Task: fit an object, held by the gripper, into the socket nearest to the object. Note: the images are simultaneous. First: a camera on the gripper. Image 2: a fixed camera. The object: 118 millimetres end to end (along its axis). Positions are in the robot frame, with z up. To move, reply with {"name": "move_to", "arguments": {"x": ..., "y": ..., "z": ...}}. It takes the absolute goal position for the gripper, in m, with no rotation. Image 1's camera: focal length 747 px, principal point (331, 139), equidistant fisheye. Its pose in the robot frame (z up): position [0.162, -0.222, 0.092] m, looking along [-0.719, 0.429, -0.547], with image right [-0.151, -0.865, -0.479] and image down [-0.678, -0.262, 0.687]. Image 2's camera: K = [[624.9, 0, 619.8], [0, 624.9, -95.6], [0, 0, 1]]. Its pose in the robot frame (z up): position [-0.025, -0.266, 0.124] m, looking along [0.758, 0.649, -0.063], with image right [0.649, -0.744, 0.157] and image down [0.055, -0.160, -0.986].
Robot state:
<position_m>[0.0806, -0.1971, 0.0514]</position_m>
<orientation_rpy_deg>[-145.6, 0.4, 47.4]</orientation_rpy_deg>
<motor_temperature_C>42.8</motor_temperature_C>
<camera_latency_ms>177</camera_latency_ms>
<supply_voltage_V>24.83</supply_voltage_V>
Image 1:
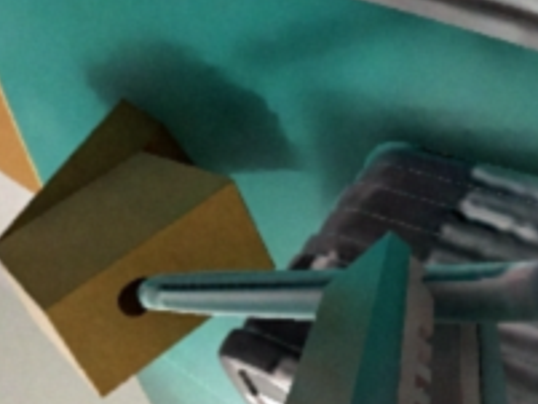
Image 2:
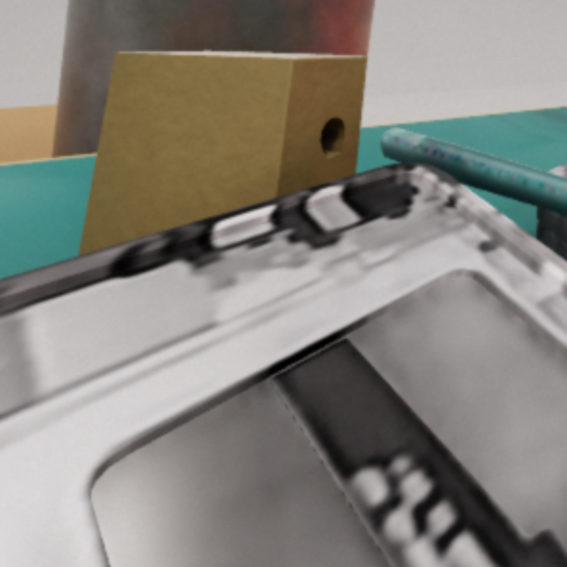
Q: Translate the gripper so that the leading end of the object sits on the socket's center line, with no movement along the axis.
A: {"name": "move_to", "arguments": {"x": 0.0764, "y": -0.1986, "z": 0.0532}}
